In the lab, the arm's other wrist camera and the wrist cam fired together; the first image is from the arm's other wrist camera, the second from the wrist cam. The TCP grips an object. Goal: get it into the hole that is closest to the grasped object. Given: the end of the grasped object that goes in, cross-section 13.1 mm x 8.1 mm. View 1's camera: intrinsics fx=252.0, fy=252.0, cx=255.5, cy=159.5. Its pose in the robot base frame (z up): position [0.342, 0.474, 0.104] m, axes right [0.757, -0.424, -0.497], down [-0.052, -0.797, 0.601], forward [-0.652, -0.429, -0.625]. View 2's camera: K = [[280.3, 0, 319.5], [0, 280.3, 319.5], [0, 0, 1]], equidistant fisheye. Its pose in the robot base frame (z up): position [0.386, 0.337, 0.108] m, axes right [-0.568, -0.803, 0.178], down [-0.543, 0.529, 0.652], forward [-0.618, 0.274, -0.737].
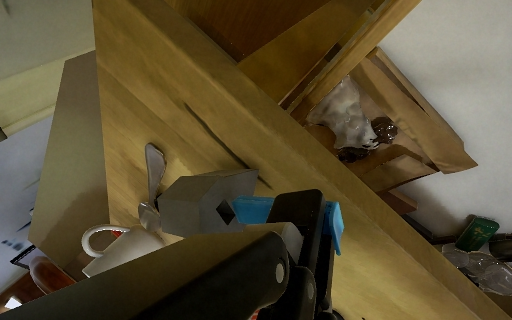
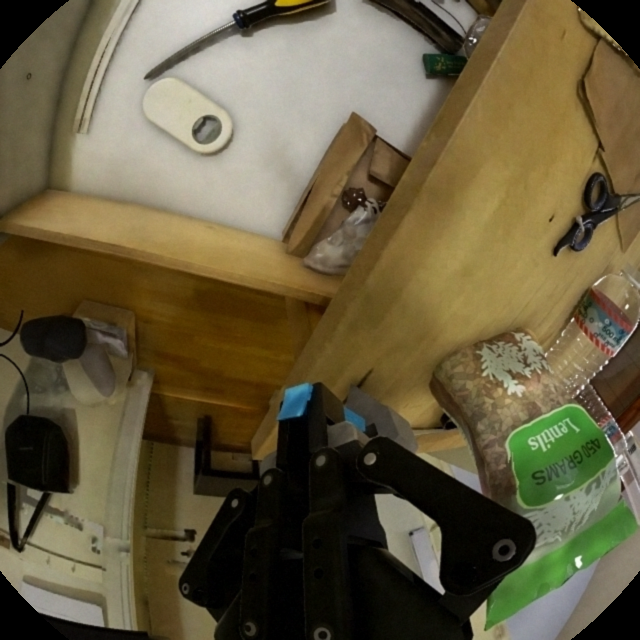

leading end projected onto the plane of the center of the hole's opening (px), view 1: x=226, y=207
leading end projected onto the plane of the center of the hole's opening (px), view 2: x=363, y=431
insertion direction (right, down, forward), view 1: [-0.76, 0.05, 0.65]
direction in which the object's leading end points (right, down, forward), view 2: [0.56, 0.54, 0.62]
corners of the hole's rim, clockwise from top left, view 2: x=355, y=431, x=374, y=422, x=378, y=434, x=359, y=443
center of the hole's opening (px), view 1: x=226, y=212
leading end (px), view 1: x=239, y=208

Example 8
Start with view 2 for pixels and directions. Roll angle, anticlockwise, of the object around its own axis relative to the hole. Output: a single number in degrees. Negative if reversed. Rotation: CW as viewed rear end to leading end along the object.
-14
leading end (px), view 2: x=355, y=427
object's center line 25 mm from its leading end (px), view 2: x=333, y=415
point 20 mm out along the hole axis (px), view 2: x=350, y=424

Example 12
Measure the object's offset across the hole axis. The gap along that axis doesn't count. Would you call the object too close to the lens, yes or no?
No
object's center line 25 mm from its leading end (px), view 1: x=275, y=213
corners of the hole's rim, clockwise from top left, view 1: x=224, y=198, x=235, y=214, x=227, y=226, x=215, y=209
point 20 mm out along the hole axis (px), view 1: x=251, y=215
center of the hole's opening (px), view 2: x=366, y=433
